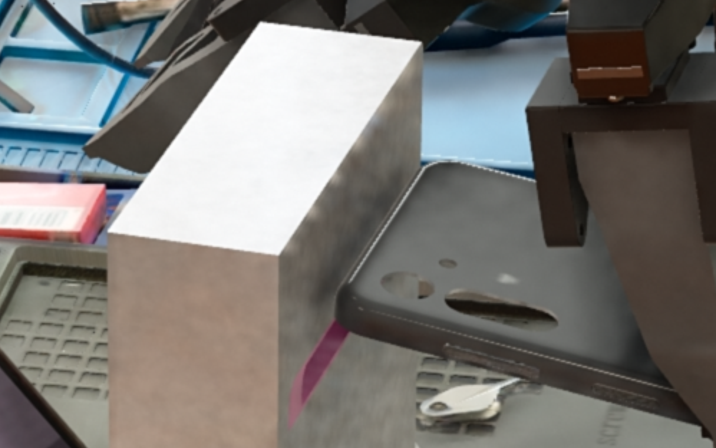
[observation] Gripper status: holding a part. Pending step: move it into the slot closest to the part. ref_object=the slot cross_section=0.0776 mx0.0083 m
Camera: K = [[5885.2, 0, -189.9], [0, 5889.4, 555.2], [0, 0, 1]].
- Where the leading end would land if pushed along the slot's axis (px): (364, 233)
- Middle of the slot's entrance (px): (353, 308)

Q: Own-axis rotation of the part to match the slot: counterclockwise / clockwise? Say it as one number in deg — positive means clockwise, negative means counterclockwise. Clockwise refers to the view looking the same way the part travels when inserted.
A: 0

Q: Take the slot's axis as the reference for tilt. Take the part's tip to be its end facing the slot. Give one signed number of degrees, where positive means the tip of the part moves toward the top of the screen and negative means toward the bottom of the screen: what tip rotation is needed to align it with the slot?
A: -7

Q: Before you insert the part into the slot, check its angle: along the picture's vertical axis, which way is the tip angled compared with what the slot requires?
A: Up

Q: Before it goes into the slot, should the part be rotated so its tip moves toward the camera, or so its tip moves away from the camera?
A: It should be rotated so its tip moves away from the camera.

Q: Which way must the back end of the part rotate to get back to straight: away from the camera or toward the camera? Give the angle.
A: Toward the camera, 3°
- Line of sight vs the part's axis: 79°
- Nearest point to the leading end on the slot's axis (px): (364, 309)
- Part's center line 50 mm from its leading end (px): (598, 294)
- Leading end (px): (374, 235)
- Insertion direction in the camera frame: [-0.93, -0.15, 0.32]
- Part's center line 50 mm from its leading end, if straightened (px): (602, 265)
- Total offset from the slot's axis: 1.61 cm
